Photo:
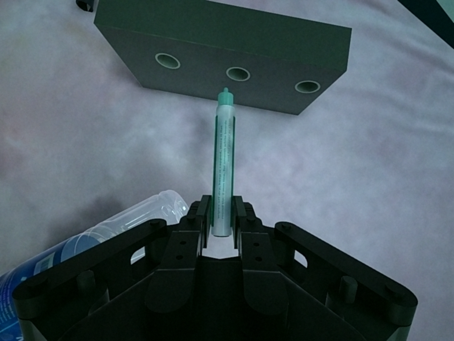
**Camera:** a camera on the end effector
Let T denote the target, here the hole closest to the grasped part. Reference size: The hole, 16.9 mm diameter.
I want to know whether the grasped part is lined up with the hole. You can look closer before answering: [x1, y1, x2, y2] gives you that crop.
[170, 40, 270, 140]
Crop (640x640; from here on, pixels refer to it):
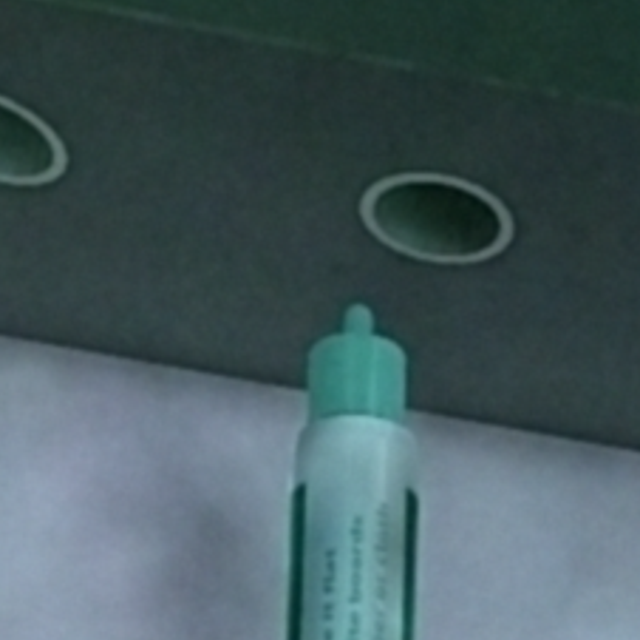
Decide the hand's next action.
Tilt the grasped part's back end 8° left and 5° farther from the camera, pivoting on its leading end. Shift the grasped part 8 mm right. Then push it straight in.
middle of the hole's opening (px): (436, 220)
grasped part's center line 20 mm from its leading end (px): (354, 451)
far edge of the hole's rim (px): (429, 254)
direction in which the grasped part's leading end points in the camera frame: [0.03, -0.99, 0.16]
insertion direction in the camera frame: [0.17, -0.98, 0.09]
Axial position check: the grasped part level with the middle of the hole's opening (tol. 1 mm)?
no
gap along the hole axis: 13 mm
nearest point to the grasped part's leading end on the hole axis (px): (419, 316)
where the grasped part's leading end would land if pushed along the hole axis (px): (376, 210)
